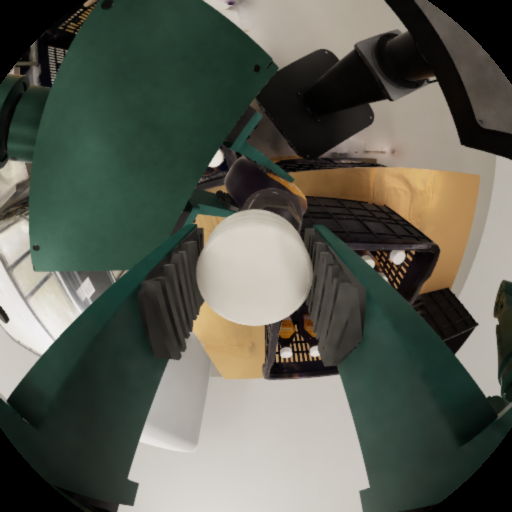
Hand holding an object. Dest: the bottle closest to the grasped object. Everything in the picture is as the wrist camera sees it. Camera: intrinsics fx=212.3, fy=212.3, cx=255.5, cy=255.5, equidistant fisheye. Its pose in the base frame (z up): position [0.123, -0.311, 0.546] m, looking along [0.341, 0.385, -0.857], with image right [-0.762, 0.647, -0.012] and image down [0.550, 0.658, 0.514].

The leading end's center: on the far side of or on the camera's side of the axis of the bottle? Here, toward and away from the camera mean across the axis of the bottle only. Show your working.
Leading end at (254, 257), bottle at (274, 231)
Gap along the axis ≈ 36.1 mm
Pushed straight on, it lands at (256, 221)
Its miss has a component of 10.5 px towards the camera
Scale that way ≈ 1.72 px/mm
Offset = 10.5 / 1.72 = 6.1 mm
Answer: Camera's side

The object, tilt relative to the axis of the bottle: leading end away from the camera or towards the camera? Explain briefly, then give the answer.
If it were straight, the object would be seen about 31° from end-on
It's seen about 24° from end-on
Its rear end leans 31 - 24 = 7° towards the camera, so its leading end points away from the camera
Answer: Away

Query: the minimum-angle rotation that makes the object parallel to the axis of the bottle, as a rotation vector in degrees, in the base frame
[-5, 5, 0]

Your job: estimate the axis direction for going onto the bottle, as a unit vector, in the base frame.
[0.00, 0.00, -1.00]

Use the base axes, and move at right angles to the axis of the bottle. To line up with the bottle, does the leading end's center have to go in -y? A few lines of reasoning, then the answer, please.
Move right ≈ 9.2 mm, along [-0.81, 0.58, 0.00]
Move away from the camera ≈ 6.1 mm, along [0.58, 0.81, 0.00]
y: 9.2 × 0.58 + 6.1 × 0.81 = 10.3 mm
Answer: No

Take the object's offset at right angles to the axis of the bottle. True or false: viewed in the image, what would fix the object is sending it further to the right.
True

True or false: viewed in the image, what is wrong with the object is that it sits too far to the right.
False

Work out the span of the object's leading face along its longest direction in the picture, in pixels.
96

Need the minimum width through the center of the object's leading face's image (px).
88

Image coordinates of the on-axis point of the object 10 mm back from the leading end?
(254, 269)

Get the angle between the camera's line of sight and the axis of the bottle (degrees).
25

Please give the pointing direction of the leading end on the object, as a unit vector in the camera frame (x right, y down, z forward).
[0.00, -0.40, 0.92]
